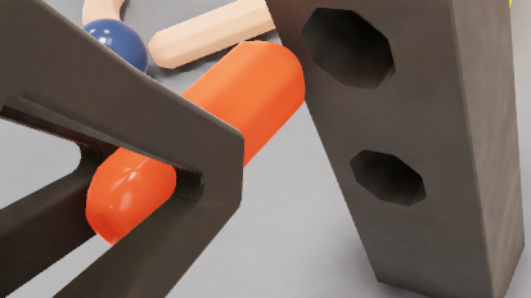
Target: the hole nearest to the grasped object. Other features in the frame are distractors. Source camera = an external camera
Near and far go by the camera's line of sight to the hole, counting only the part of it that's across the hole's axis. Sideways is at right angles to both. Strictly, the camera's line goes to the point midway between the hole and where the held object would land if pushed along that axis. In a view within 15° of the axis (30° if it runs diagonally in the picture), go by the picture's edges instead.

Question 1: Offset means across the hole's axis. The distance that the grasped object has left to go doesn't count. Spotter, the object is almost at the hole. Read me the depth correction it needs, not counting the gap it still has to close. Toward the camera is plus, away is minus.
+9.2 mm
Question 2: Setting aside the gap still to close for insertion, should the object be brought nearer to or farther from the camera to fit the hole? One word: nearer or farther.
nearer
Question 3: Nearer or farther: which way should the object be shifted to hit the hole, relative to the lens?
Nearer
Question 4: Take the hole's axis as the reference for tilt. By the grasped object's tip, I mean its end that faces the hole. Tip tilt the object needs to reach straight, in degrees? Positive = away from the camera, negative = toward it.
-9°
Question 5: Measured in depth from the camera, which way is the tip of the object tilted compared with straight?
Away from the camera
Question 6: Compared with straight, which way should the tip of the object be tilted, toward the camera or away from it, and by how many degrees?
Toward the camera, 9°
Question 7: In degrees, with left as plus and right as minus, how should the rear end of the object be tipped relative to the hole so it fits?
-7°
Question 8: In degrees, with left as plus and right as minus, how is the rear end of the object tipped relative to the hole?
+7°
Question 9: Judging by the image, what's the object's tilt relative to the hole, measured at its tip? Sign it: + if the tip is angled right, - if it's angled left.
7°
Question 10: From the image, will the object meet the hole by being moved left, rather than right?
No
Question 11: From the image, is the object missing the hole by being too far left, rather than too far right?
Yes
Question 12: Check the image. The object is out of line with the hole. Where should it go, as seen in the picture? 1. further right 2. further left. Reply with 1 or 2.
1
